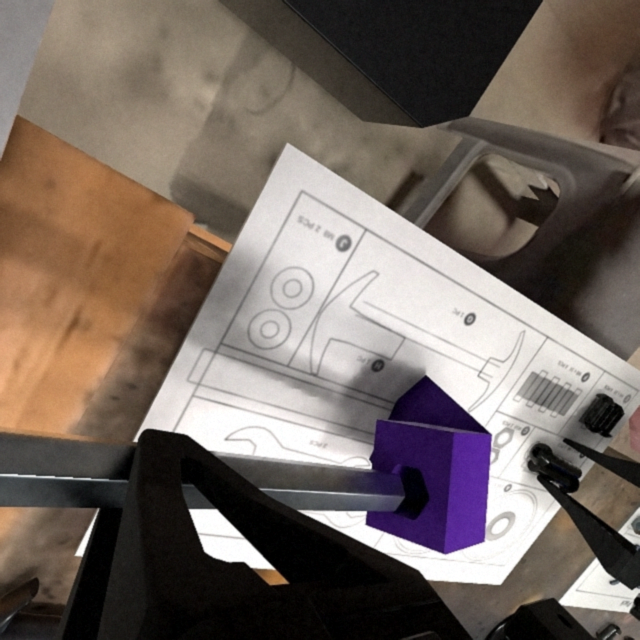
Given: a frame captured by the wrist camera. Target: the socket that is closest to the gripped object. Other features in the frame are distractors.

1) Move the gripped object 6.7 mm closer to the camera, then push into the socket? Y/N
No. Tilt the gripped object's back end 5 deg down in the image, pivoting on its leading end. Then make that move, and guide it straight in.

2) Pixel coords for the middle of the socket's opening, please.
(405, 491)

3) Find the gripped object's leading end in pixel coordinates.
(389, 490)

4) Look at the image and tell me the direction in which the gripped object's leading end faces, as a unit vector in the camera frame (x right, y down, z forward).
[0.67, 0.29, 0.68]

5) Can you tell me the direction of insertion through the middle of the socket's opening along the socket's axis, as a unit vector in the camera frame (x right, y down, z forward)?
[0.68, 0.20, 0.71]

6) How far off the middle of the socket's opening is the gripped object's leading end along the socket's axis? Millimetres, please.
3.5 mm

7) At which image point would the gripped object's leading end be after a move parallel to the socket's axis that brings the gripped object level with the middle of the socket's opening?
(393, 490)

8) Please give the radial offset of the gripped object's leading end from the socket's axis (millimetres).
6.8
